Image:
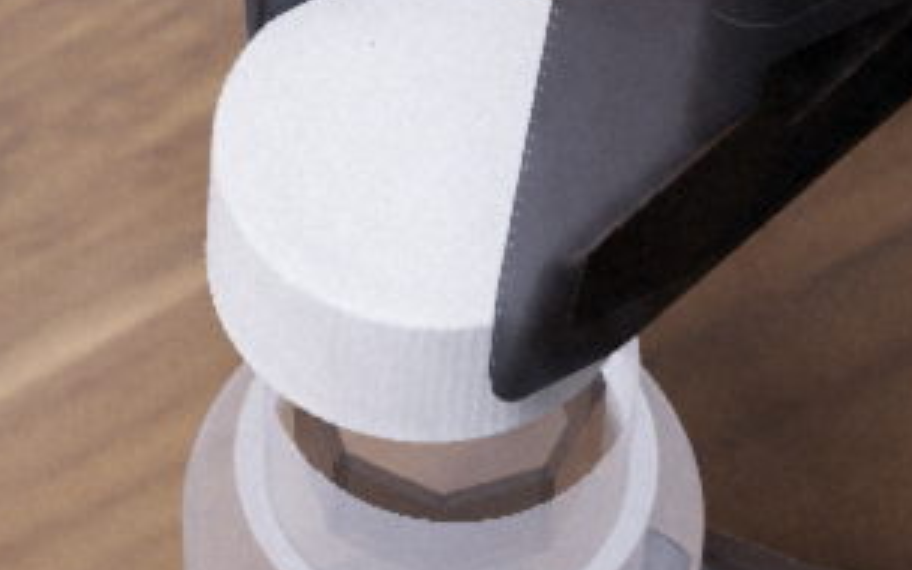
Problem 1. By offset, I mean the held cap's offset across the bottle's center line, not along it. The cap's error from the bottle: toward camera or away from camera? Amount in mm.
Away from camera, 9 mm.
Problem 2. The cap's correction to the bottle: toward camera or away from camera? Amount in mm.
Toward camera, 9 mm.
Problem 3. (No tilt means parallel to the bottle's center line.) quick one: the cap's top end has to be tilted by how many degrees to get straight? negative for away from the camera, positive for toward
+3°
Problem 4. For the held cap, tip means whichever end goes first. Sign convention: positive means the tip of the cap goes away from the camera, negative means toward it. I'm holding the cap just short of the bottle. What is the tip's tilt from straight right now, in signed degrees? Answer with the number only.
-3
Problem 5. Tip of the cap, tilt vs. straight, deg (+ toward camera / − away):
3°
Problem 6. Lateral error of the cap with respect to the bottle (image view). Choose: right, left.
Left
